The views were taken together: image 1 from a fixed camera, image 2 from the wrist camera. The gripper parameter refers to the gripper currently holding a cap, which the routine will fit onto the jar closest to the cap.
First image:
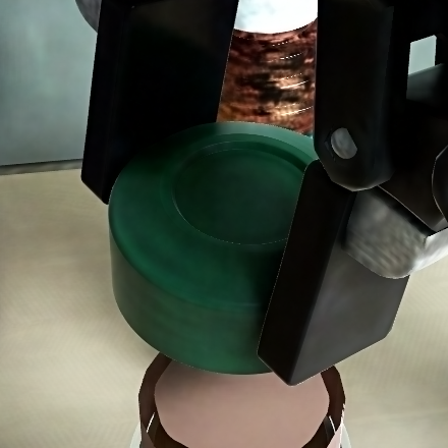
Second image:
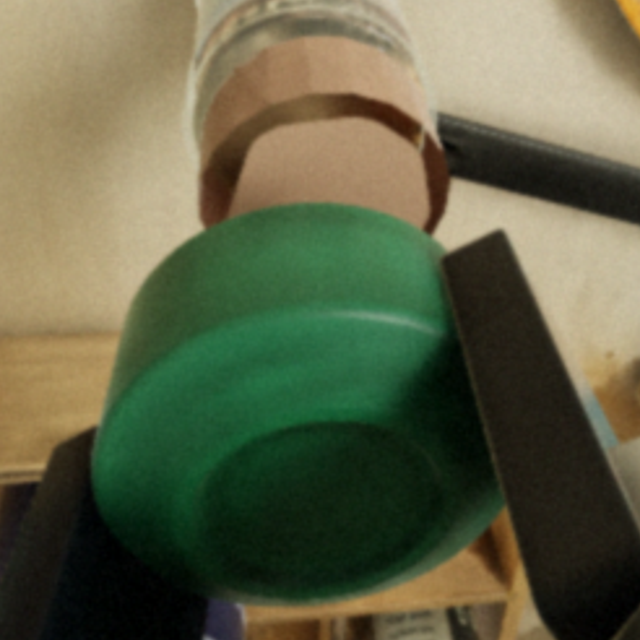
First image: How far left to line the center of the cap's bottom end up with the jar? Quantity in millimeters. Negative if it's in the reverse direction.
-1.0
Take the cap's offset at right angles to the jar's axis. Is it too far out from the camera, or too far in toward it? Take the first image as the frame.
Too far out from the camera, 4.9 mm.
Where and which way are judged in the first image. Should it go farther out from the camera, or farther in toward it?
Farther in toward the camera, 4.9 mm.
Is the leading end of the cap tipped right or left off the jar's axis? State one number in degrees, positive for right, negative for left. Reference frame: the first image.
-4
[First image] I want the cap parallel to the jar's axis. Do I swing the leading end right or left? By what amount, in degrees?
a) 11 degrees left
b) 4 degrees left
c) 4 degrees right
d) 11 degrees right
c
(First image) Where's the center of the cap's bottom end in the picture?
(237, 277)
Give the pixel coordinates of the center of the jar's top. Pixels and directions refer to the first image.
(242, 392)
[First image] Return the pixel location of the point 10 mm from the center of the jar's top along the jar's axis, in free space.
(242, 355)
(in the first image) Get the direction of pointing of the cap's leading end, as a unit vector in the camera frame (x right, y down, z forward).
[-0.12, 0.75, 0.65]
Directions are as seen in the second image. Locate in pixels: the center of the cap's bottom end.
(304, 348)
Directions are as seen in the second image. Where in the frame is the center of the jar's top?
(328, 206)
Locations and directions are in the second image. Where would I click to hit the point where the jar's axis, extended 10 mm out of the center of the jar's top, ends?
(336, 256)
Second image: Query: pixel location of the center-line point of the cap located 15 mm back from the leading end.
(315, 467)
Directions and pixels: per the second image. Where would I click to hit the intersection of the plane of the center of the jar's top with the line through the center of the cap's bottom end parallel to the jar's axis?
(293, 208)
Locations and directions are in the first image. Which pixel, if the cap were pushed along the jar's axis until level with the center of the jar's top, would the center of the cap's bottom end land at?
(236, 370)
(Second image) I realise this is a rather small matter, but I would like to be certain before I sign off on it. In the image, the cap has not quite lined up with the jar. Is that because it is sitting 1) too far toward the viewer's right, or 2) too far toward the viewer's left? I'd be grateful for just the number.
2
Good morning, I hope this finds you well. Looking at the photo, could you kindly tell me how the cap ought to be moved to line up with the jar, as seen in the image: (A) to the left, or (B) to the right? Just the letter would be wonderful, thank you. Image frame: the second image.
B
